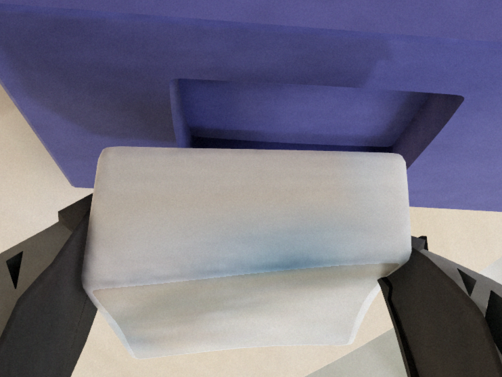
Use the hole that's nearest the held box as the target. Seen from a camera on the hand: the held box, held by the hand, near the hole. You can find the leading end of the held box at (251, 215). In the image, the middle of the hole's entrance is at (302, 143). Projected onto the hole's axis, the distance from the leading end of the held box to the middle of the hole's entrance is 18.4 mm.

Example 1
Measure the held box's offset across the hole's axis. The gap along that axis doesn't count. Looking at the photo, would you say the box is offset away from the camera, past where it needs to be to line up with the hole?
No
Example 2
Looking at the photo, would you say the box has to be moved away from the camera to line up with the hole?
Yes
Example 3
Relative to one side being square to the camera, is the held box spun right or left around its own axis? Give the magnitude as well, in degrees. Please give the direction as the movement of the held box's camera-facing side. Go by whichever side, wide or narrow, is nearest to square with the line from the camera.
1 deg left
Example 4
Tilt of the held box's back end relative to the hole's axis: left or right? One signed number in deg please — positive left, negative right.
-1
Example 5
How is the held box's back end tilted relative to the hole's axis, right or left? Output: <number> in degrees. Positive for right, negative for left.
1
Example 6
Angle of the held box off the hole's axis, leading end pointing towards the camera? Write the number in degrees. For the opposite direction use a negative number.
-9
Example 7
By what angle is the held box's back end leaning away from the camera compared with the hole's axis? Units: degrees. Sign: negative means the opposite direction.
-9
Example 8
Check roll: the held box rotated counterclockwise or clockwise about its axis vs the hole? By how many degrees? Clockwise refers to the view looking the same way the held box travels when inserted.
1 deg counterclockwise
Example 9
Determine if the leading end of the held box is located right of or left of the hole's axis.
Left
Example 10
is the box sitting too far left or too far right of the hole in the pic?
too far left
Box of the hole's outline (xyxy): [162, 73, 467, 190]
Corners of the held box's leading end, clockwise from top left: (94, 137), (406, 149), (360, 269), (139, 264)
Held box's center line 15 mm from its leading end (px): (249, 288)
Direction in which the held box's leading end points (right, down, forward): [0.00, -0.91, 0.41]
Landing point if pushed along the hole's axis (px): (256, 128)
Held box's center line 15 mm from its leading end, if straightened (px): (247, 291)
